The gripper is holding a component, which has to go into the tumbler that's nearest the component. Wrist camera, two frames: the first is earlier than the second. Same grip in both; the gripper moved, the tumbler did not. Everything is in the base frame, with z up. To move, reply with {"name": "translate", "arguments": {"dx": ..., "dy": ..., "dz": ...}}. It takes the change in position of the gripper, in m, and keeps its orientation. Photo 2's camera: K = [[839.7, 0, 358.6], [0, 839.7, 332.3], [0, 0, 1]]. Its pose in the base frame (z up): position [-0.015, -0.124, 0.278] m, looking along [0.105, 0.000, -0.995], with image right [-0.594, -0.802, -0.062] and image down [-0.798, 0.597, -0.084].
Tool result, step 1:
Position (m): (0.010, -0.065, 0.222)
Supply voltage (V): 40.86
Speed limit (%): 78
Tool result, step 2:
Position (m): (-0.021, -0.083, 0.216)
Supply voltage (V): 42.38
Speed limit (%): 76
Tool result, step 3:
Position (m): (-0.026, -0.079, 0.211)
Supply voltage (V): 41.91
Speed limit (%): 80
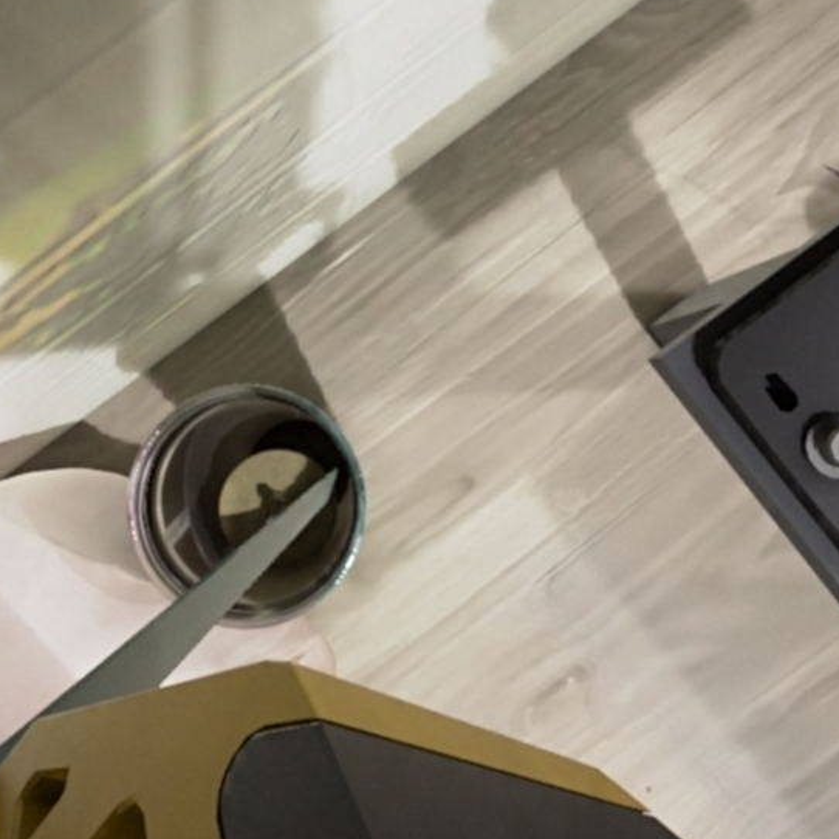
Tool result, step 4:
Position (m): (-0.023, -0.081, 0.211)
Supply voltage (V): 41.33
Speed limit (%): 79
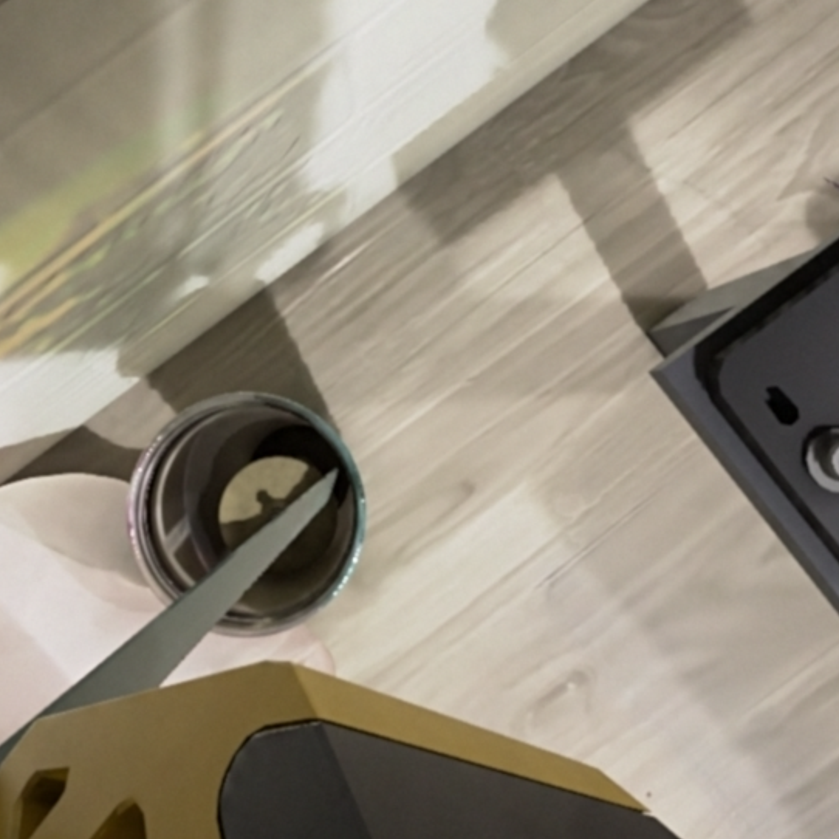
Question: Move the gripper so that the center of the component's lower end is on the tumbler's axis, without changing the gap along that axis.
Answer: {"name": "translate", "arguments": {"dx": 0.010, "dy": 0.035, "dz": 0.000}}

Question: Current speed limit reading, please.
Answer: 79%

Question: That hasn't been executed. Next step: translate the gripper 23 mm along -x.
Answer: {"name": "translate", "arguments": {"dx": -0.023, "dy": 0.000, "dz": 0.000}}
